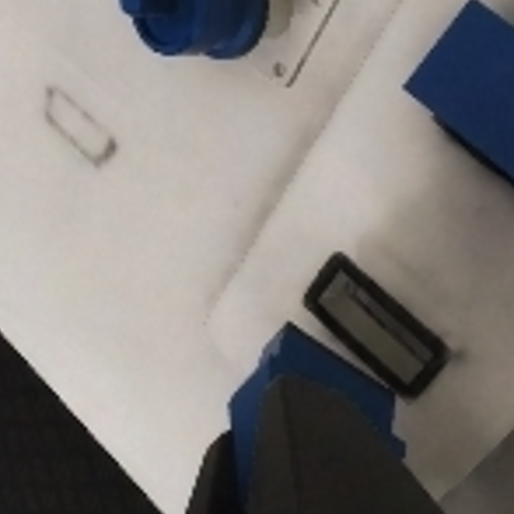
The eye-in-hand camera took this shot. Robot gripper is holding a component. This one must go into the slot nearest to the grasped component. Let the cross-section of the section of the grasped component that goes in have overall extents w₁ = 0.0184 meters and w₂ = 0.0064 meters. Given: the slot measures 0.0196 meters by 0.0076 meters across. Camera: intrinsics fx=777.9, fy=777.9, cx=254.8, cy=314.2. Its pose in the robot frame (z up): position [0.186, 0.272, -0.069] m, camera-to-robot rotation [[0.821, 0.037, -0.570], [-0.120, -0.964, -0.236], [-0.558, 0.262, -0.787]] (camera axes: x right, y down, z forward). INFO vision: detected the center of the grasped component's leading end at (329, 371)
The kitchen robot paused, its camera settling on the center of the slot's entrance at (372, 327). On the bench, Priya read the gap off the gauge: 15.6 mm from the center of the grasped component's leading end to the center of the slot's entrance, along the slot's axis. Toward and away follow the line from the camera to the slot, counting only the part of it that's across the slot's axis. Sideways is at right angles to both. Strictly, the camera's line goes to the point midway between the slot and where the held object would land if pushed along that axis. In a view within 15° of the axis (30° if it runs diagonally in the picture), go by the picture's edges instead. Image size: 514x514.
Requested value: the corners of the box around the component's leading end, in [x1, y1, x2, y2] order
[262, 320, 396, 418]
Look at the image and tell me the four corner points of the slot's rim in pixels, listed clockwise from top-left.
(339, 268), (434, 354), (405, 387), (315, 302)
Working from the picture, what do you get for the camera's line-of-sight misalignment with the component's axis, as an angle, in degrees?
39°
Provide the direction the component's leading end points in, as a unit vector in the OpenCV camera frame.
[0.22, -0.56, 0.80]
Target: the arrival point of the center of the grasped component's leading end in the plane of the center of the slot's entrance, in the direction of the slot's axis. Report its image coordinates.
(378, 338)
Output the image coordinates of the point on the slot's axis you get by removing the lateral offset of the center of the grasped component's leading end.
(322, 358)
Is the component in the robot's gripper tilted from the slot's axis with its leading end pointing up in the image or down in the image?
Up
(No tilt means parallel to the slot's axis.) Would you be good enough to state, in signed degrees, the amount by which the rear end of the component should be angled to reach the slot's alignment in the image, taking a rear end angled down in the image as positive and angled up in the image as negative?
-26°
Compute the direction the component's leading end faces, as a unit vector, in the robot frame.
[-0.30, 0.33, -0.90]
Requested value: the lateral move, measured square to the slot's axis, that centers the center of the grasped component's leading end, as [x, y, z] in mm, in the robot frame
[-0.8, 1.7, 0.0]
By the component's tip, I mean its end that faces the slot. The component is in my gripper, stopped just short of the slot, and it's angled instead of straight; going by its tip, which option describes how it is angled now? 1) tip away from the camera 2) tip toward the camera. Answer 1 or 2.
1
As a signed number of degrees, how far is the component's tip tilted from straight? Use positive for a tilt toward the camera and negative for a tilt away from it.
-5°
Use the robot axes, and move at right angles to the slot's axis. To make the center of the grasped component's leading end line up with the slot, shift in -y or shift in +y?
+y
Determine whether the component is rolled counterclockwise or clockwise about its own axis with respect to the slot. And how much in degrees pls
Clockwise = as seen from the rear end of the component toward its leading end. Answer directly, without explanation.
Clockwise, 6°
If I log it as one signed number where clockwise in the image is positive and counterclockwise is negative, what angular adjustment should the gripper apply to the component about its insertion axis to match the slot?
-6°
